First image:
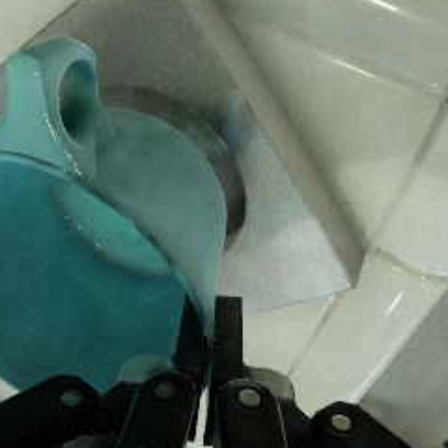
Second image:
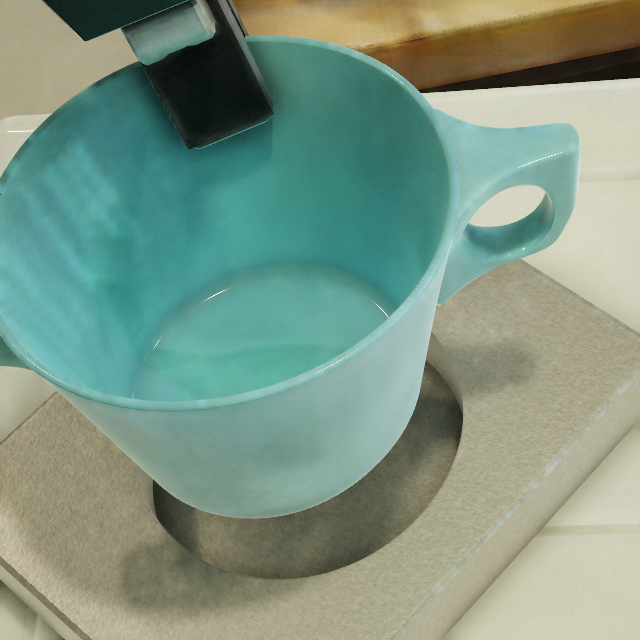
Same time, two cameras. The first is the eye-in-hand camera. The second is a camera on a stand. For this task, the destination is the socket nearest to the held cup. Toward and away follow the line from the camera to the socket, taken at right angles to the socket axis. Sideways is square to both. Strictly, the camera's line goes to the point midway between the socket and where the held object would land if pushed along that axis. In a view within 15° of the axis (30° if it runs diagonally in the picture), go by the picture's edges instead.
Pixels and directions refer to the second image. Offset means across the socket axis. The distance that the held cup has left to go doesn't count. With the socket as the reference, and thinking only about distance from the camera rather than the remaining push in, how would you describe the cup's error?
Further from the camera than the target
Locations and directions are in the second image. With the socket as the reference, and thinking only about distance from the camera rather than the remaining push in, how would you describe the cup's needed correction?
Closer to the camera
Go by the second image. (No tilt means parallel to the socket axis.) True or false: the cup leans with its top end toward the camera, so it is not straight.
False
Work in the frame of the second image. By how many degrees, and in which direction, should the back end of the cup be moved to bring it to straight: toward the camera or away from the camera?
4.0°, toward the camera
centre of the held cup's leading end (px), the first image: (135, 194)
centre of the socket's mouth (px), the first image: (146, 183)
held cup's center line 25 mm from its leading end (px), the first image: (104, 234)
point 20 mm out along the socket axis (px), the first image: (120, 210)
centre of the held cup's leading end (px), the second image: (277, 393)
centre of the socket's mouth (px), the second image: (299, 424)
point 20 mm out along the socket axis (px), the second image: (285, 379)
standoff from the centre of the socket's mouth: 12.3 mm
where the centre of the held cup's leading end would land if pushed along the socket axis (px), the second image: (285, 420)
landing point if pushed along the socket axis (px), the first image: (150, 177)
